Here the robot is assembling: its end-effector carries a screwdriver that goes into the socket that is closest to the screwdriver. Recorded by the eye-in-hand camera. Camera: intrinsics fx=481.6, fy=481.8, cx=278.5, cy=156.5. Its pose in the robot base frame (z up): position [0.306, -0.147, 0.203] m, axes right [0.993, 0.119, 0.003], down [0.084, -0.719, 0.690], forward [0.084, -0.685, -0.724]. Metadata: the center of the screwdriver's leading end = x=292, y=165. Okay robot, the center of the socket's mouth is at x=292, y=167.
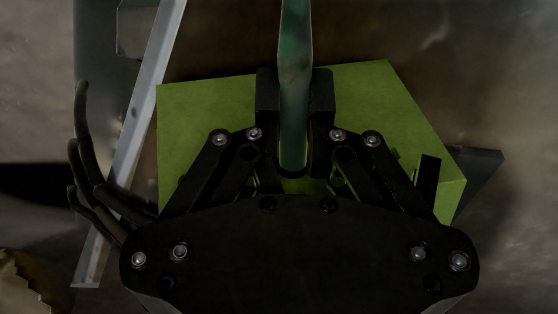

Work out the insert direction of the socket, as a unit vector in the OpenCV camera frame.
[0.00, 0.72, 0.69]

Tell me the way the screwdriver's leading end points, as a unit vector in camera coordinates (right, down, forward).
[0.00, 0.78, 0.62]

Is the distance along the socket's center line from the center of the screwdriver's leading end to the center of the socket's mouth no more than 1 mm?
yes

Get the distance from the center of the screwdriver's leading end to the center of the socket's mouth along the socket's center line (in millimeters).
1 mm

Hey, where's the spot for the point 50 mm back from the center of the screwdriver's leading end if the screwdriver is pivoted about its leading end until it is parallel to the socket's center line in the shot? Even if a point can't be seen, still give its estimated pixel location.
x=295, y=47

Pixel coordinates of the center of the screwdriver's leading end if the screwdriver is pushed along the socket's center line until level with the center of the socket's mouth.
x=292, y=166

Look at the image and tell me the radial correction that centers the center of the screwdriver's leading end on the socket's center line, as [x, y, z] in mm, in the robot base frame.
[-0.1, 0.0, 0.7]

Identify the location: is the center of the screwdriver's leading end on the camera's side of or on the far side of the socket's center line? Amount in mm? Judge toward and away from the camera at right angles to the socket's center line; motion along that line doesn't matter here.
far side, 1 mm

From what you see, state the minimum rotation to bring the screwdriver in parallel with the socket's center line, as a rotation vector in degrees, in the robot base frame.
[5, 1, 0]

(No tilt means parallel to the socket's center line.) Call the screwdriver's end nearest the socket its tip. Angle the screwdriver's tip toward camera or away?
away
